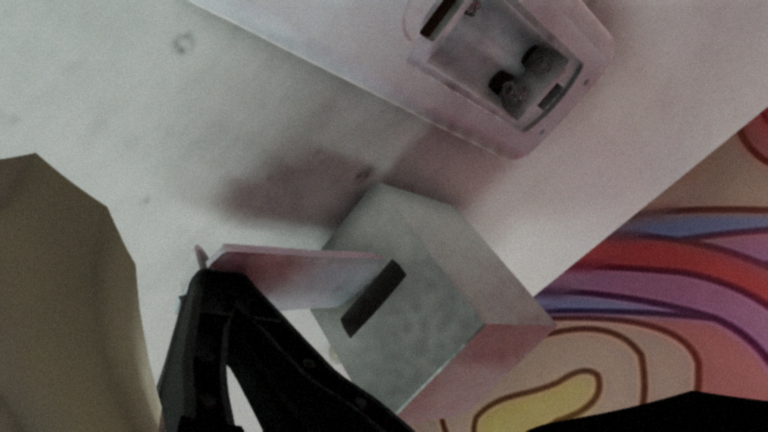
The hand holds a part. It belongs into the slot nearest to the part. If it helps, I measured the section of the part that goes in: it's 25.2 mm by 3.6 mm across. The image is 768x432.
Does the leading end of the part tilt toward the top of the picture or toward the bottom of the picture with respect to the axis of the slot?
up
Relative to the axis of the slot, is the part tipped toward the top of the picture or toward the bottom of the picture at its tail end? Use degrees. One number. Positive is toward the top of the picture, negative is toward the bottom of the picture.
-4
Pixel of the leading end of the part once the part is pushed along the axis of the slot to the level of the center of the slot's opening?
(368, 281)
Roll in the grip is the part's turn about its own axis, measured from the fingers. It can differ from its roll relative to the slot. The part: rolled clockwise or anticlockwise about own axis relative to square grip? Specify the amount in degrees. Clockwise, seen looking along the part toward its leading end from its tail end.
clockwise, 5 deg
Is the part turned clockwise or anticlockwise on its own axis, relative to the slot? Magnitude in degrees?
clockwise, 6 deg
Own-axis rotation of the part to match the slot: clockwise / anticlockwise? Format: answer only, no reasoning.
anticlockwise
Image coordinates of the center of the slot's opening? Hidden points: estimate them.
(371, 299)
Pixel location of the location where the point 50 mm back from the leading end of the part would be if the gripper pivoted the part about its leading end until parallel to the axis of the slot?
(237, 268)
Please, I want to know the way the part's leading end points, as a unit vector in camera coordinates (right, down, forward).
[0.63, 0.09, 0.77]
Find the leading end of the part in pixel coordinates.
(364, 281)
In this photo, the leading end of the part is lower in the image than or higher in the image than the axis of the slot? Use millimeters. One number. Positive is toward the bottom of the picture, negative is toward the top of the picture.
-5
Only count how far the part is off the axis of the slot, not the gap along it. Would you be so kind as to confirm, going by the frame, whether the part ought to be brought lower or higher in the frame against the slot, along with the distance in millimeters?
Lower, 5 mm
